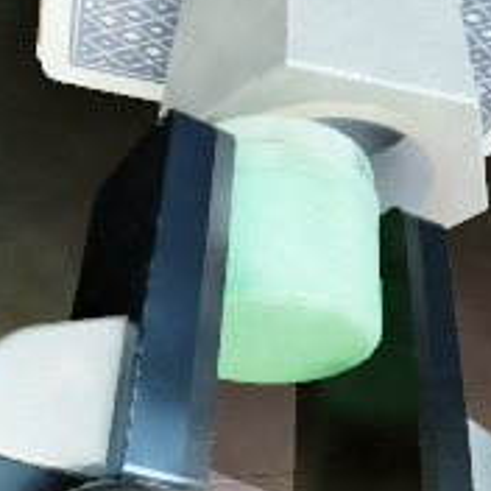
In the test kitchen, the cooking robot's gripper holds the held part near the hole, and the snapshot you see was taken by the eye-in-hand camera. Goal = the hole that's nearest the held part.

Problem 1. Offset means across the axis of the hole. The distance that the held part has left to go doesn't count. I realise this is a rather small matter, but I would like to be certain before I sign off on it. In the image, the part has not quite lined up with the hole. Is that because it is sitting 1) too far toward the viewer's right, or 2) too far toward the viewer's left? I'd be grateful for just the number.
2
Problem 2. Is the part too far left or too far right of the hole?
left
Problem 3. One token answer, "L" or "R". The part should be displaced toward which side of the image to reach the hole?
R
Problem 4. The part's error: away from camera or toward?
Toward the camera.
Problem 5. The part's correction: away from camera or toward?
Away from the camera.
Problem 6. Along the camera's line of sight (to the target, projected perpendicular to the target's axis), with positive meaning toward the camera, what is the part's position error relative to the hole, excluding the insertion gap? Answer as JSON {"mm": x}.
{"mm": 3}
